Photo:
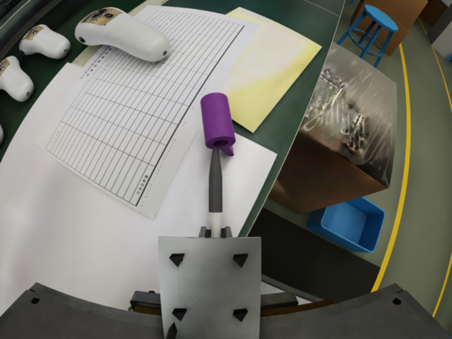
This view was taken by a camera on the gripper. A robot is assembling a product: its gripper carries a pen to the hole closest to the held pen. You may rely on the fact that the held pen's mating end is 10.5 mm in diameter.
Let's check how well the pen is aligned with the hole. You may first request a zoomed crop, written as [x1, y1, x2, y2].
[160, 120, 260, 220]
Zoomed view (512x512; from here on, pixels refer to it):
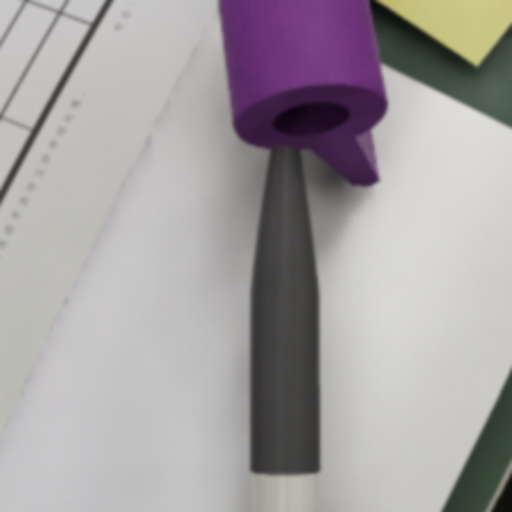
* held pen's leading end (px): [285, 146]
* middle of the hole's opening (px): [311, 119]
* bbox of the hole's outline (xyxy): [272, 102, 349, 135]
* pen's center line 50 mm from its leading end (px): [285, 476]
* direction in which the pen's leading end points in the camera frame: [0.00, -1.00, 0.08]
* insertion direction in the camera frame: [-0.15, -0.95, 0.28]
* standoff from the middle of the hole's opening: 3 mm
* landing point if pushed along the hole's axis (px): [282, 128]

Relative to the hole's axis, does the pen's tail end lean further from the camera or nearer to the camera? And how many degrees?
further, 11.8 degrees

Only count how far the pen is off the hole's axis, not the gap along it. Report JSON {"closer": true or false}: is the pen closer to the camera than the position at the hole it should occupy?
{"closer": false}

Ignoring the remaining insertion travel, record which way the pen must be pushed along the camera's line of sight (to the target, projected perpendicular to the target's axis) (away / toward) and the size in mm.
Toward, 2 mm

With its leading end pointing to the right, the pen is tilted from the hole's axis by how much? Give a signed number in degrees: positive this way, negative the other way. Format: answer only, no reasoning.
8.5

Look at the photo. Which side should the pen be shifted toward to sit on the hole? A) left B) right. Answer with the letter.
B

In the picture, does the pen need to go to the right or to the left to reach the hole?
It needs to go to the right.
